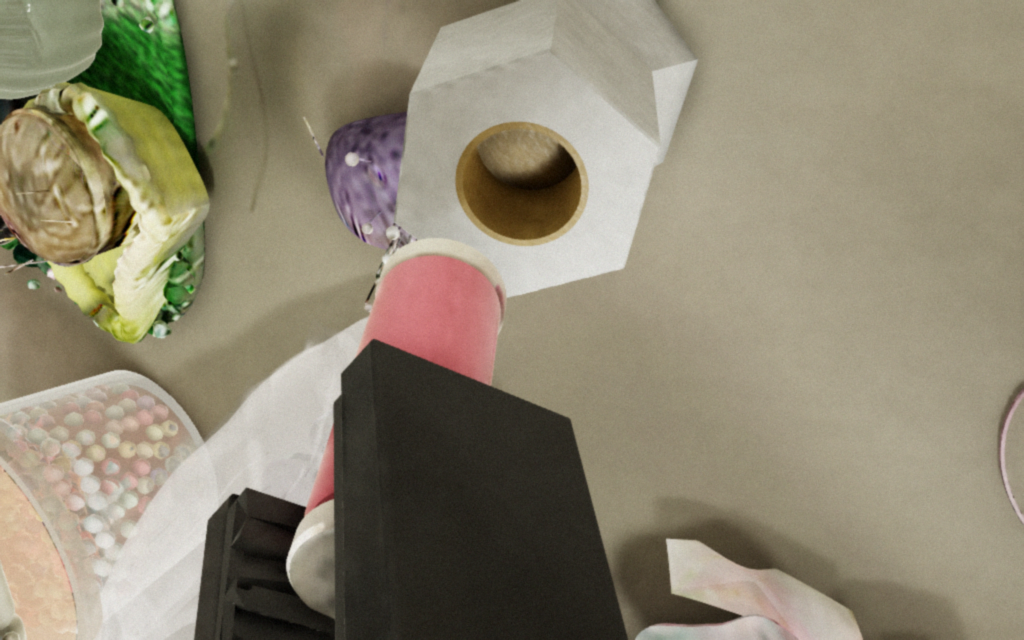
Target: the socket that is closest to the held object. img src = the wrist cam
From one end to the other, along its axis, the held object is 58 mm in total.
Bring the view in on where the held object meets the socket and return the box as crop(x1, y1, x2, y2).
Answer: crop(270, 40, 600, 370)
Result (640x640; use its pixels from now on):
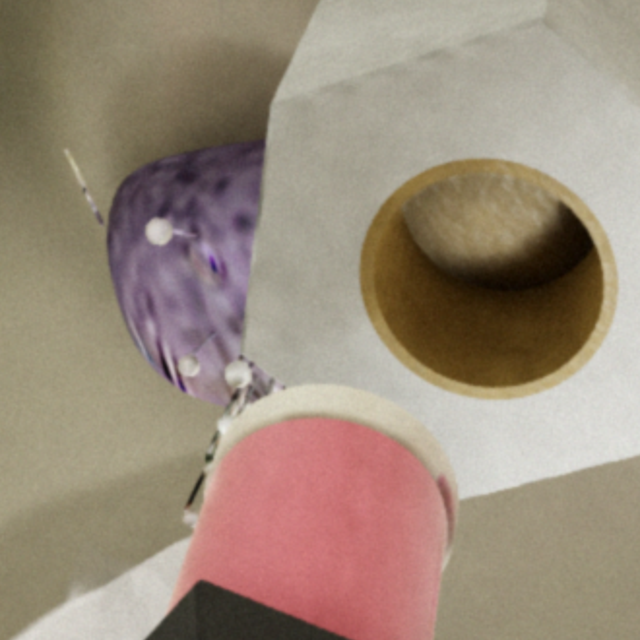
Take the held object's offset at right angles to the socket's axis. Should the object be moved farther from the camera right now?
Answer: No
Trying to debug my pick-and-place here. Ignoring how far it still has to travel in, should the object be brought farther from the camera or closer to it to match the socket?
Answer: Closer
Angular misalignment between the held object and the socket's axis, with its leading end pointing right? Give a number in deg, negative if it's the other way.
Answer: -1
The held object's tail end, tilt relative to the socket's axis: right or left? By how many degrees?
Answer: right, 1 degree
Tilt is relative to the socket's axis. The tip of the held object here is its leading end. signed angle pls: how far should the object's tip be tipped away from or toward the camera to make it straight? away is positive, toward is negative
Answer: +2°
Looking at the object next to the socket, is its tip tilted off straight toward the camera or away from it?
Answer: Its tip is tilted off toward the camera.
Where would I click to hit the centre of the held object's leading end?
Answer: (336, 489)
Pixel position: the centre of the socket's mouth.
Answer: (488, 284)
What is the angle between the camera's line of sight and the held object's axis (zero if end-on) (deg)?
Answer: 35 degrees
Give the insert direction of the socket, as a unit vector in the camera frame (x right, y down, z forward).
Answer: [0.08, -0.56, 0.82]
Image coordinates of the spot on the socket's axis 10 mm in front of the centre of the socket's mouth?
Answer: (480, 332)
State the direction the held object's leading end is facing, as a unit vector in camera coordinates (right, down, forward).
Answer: [0.07, -0.59, 0.80]
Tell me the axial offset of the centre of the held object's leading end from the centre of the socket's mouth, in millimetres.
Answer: 34 mm
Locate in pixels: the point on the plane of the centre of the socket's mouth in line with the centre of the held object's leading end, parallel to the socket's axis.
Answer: (385, 303)
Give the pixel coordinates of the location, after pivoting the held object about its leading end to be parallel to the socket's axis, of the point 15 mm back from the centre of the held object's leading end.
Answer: (308, 595)
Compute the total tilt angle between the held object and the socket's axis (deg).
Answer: 2 degrees
